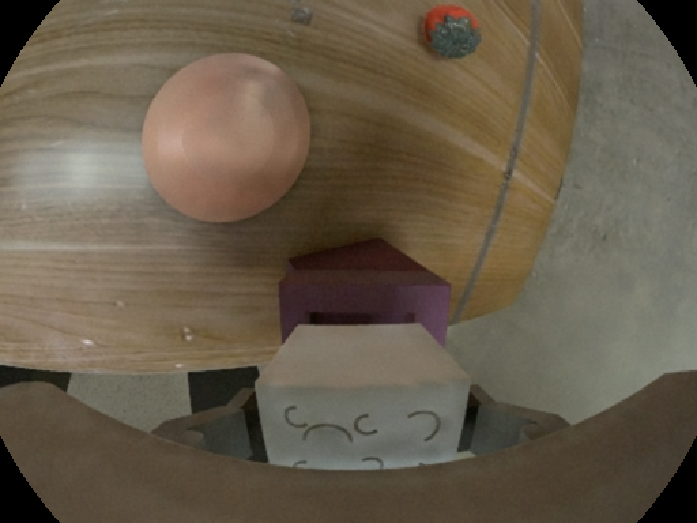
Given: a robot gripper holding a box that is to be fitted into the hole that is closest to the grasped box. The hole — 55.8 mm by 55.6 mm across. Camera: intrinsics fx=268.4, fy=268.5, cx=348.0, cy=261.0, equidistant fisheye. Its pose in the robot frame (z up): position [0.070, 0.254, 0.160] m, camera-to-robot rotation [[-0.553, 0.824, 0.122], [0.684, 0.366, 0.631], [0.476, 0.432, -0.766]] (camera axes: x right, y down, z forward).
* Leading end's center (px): (359, 380)
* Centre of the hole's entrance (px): (359, 361)
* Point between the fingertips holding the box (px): (360, 409)
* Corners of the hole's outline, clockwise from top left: (304, 311), (415, 312), (405, 401), (309, 400)
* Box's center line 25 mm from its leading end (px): (360, 410)
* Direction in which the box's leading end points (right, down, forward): [0.02, -0.04, 1.00]
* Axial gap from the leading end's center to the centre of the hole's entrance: 2.44 cm
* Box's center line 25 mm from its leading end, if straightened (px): (360, 416)
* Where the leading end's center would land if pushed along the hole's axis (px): (358, 354)
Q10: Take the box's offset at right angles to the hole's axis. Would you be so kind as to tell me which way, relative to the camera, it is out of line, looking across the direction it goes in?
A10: Toward the camera
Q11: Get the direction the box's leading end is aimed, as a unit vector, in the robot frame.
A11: [0.08, 0.63, -0.77]
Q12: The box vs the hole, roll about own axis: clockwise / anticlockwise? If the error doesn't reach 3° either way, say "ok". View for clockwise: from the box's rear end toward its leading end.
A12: ok
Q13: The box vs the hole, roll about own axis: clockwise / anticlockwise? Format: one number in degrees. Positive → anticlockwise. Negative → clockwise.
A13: 1
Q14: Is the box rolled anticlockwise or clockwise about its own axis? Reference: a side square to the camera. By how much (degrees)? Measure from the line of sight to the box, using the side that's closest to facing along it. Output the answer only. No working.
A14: 2° clockwise
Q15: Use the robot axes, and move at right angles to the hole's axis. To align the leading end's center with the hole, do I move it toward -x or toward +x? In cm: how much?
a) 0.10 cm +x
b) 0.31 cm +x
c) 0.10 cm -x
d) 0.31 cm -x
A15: b
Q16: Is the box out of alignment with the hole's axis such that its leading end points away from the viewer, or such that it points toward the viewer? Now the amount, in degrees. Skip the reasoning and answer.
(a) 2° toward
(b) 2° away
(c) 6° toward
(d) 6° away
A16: d
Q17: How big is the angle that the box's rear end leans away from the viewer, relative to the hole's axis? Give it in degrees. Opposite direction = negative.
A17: -6
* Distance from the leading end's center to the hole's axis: 0.42 cm
